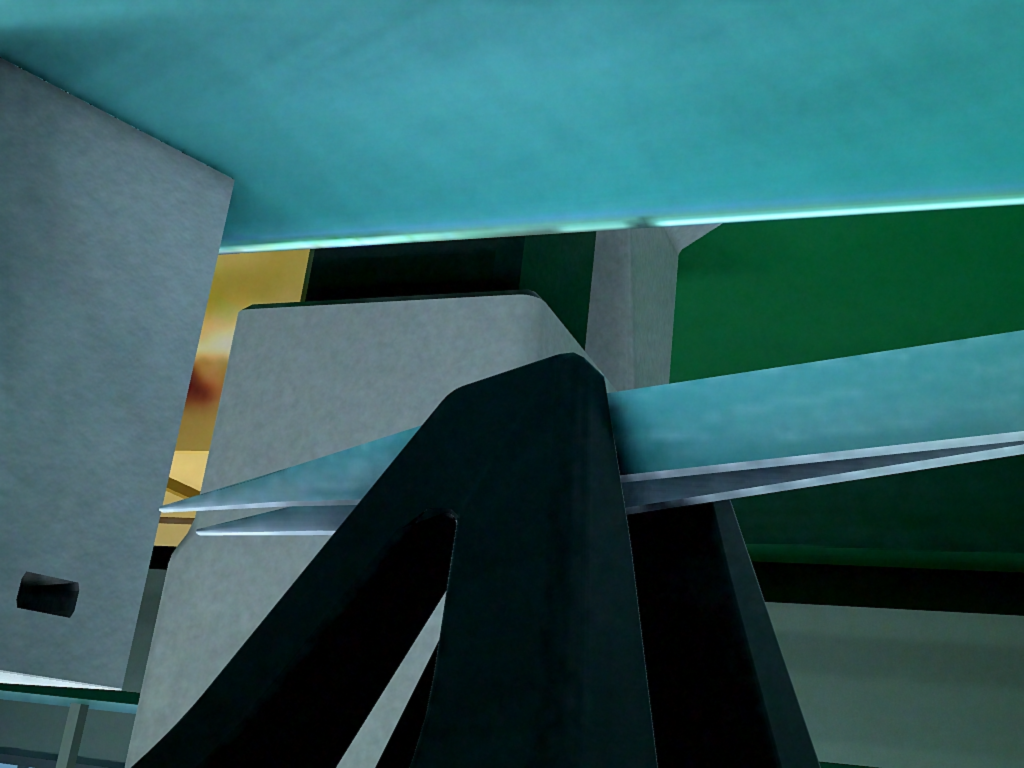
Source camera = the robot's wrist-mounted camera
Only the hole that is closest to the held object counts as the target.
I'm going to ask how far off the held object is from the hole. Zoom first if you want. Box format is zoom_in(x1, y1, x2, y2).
zoom_in(0, 230, 530, 760)
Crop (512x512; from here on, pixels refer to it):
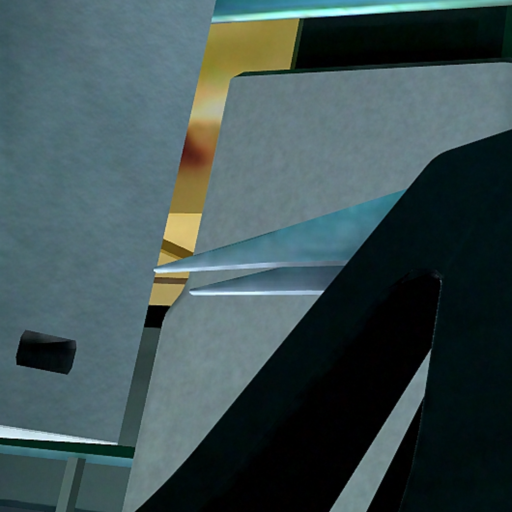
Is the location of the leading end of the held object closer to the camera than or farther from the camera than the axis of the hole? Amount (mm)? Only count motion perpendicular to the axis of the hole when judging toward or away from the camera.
Closer, 0.4 mm
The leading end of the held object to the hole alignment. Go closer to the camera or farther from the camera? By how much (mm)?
Farther, 0.4 mm
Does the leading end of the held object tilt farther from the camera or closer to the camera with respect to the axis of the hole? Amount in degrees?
0 degrees
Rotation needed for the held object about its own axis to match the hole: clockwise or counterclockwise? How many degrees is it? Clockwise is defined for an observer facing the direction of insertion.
Counterclockwise, 16 degrees
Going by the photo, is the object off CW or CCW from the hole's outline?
It's off 16° CW.
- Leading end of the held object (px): (174, 280)
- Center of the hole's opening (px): (46, 352)
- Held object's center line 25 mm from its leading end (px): (305, 260)
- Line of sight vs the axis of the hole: 25 degrees
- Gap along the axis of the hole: 34.1 mm
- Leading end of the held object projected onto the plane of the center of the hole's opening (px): (41, 298)
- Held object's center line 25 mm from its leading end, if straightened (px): (307, 263)
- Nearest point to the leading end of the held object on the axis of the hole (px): (181, 345)
